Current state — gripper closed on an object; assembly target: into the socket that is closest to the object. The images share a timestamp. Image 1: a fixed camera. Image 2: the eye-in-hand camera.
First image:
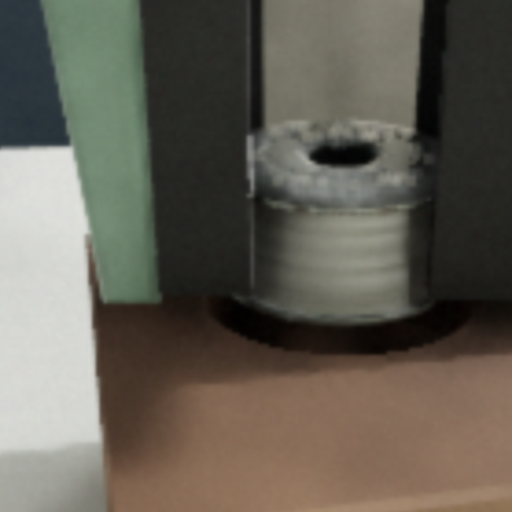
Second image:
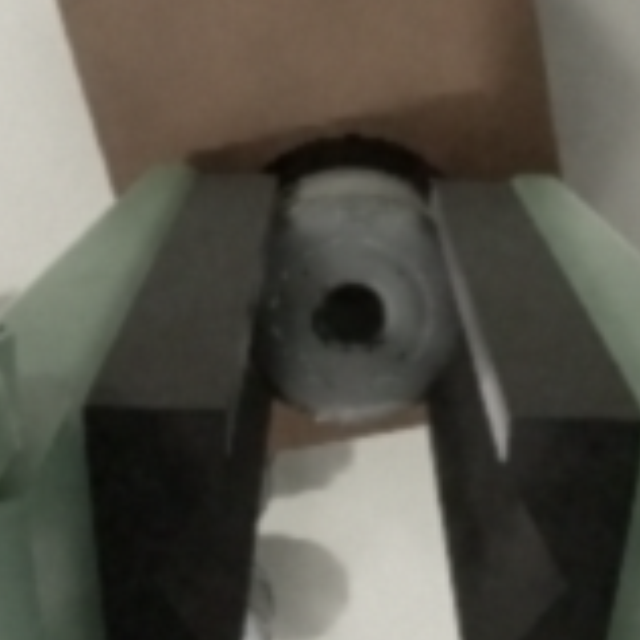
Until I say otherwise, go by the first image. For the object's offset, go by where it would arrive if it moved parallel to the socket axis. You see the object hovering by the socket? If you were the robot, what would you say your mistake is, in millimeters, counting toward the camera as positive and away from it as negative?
-2 mm
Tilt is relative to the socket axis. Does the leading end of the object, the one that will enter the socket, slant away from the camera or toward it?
away
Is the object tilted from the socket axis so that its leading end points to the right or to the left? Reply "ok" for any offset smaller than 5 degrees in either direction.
ok
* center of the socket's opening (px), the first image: [339, 294]
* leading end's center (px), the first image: [337, 274]
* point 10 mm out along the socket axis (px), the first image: [342, 190]
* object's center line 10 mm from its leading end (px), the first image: [340, 172]
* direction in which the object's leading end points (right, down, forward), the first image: [-0.02, 0.87, 0.50]
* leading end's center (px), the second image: [351, 274]
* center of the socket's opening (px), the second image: [349, 254]
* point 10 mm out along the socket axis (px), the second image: [350, 295]
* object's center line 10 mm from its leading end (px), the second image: [352, 308]
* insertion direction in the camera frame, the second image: [0.00, -0.49, 0.87]
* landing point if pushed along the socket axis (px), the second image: [351, 268]
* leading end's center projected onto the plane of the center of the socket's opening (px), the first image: [336, 288]
